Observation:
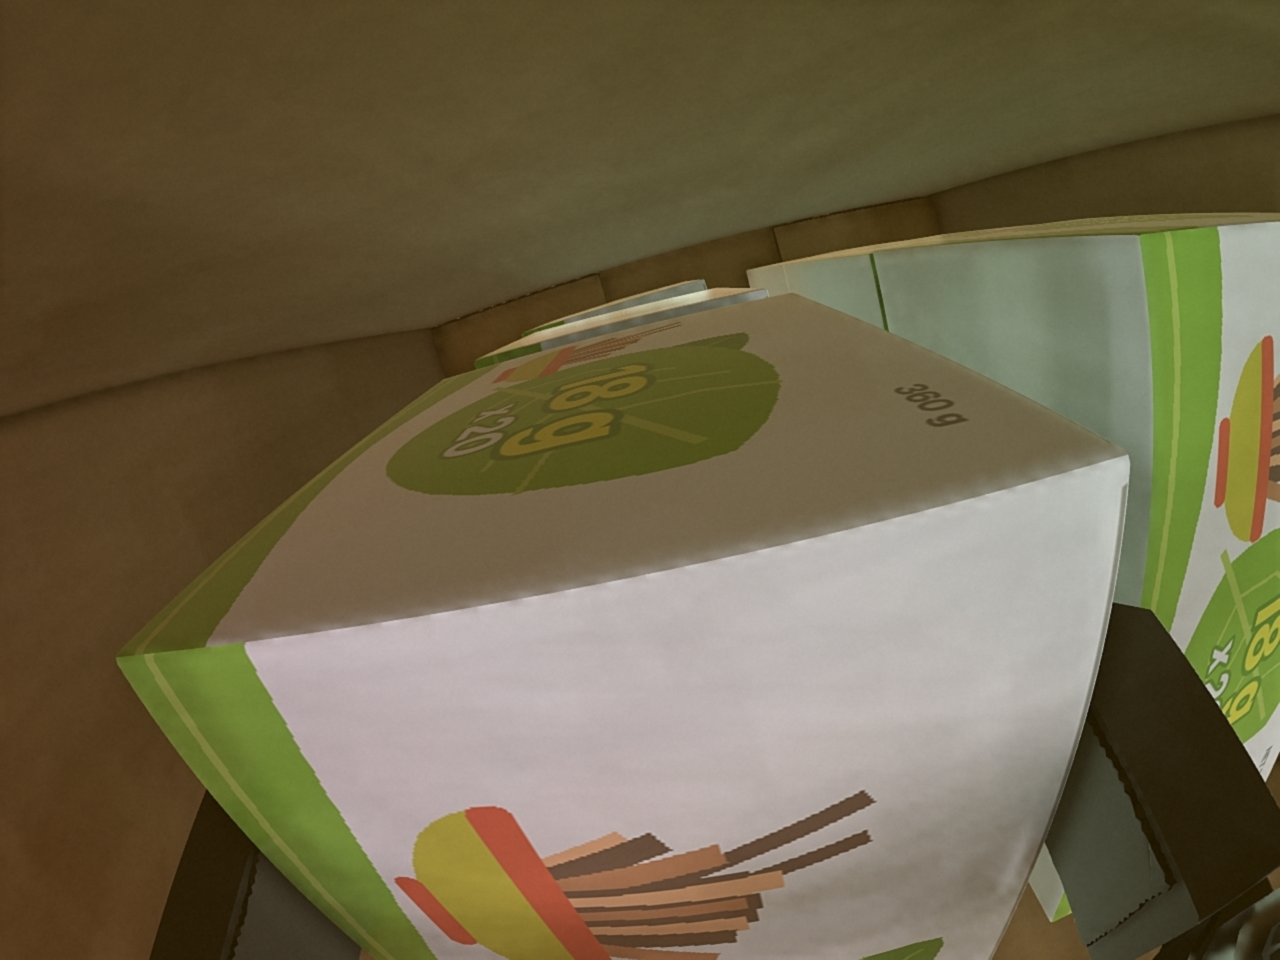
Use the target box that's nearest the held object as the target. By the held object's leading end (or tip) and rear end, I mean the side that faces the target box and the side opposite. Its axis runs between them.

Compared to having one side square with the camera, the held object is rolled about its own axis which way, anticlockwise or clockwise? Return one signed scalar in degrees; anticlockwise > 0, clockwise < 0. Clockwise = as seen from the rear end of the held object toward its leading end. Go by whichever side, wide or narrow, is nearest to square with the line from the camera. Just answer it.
8

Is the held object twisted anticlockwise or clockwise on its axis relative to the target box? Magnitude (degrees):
0°

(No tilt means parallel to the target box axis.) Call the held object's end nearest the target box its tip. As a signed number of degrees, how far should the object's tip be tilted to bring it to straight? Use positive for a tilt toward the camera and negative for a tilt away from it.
-4°

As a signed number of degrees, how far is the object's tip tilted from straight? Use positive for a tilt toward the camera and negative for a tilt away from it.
+4°
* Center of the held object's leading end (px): [689, 627]
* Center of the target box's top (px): [683, 586]
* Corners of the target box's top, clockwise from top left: [471, 360], [768, 286], [836, 743], [618, 790]
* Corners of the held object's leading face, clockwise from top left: [442, 378], [793, 291], [851, 778], [619, 820]
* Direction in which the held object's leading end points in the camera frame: [0.02, -0.38, 0.93]
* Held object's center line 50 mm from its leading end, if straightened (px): [711, 780]
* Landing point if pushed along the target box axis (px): [683, 588]
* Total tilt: 5°
